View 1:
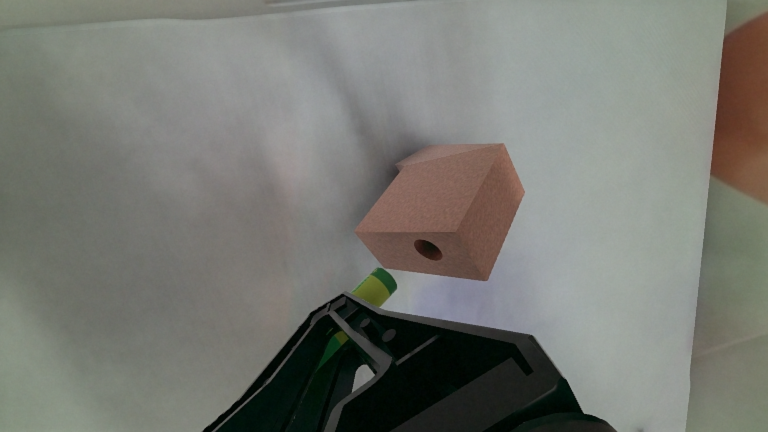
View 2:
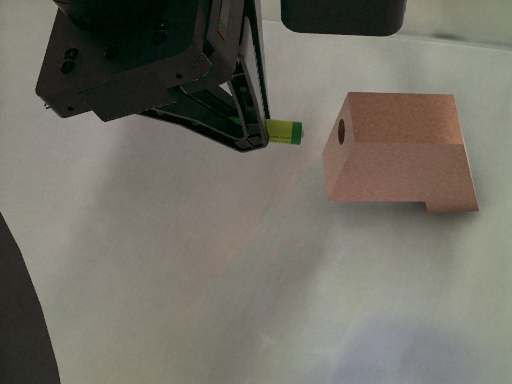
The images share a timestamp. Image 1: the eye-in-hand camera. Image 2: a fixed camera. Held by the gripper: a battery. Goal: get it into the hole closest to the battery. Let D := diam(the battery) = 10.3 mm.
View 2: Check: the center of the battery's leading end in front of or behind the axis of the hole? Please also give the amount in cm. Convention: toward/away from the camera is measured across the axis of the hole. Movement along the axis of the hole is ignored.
0.8 cm behind
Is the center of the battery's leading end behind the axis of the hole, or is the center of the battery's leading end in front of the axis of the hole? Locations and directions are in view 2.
Behind
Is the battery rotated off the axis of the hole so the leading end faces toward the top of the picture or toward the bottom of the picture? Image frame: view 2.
Down
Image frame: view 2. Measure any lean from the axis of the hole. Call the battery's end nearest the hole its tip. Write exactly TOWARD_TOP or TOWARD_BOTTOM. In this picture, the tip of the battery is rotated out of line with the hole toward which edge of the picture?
TOWARD_BOTTOM
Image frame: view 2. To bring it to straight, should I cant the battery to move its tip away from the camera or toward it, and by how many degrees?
Tip away from the camera, 10.7°
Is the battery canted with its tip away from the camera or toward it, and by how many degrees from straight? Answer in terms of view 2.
Tip toward the camera, 10.7°
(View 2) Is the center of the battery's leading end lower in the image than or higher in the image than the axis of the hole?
Lower
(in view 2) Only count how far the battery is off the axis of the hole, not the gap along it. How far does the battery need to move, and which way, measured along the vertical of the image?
1 mm toward the top
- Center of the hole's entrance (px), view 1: [427, 250]
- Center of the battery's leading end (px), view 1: [388, 275]
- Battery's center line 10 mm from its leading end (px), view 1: [369, 295]
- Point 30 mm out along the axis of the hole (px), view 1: [385, 322]
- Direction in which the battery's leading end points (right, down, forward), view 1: [0.67, -0.57, 0.48]
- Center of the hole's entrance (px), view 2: [341, 131]
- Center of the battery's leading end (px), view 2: [303, 133]
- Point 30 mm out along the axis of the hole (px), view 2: [273, 130]
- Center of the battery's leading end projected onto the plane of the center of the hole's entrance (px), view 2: [336, 134]
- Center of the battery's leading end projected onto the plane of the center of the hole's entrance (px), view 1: [409, 244]
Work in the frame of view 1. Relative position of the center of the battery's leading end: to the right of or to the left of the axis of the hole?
Left
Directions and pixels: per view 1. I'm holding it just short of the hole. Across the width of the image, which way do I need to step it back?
To the right.
